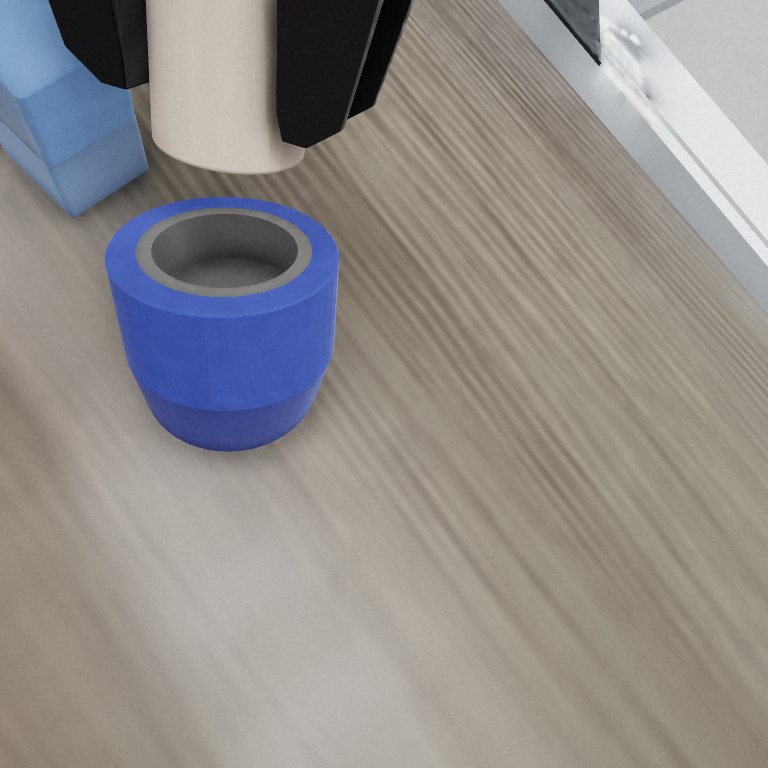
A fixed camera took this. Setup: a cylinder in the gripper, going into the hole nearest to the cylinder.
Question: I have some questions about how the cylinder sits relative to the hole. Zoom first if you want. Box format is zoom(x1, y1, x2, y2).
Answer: zoom(20, 0, 420, 400)
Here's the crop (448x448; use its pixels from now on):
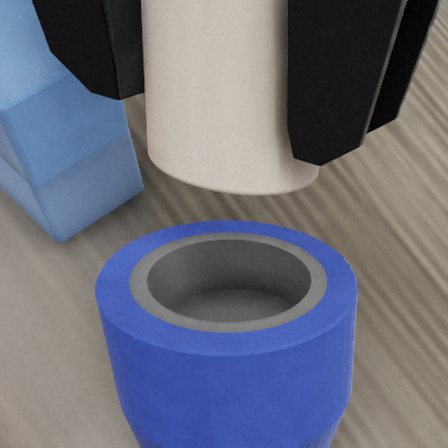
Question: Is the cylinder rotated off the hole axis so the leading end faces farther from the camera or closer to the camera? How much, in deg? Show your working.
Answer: If it were straight, the cylinder would be seen about 68° from end-on
It's seen about 70° from end-on
Its rear end leans 70 - 68 = 2° farther from the camera, so its leading end points closer to the camera
=> Closer, 2 degrees
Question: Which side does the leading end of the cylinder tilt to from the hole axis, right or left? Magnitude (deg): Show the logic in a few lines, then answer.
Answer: Leading end at (235,163)
20 mm back along its center line: (239,36)
If it were straight, that would be at (227,36)
The difference has a component of 12.0 px right
At about 6.58 px/mm, that's 12.0 / 6.58 = 1.8 mm
Its rear end leans asin(1.8 / 20) = 5° that way, so its leading end points left
=> Left, 5 degrees
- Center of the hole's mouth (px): (230,277)
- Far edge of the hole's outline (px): (228,239)
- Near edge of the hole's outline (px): (233,322)
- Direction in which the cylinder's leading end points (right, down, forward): [-0.18, 0.76, 0.62]
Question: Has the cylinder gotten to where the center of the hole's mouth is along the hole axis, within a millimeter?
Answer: No
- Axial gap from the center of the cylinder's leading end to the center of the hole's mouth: 22.8 mm
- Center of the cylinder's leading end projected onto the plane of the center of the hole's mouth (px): (242,278)
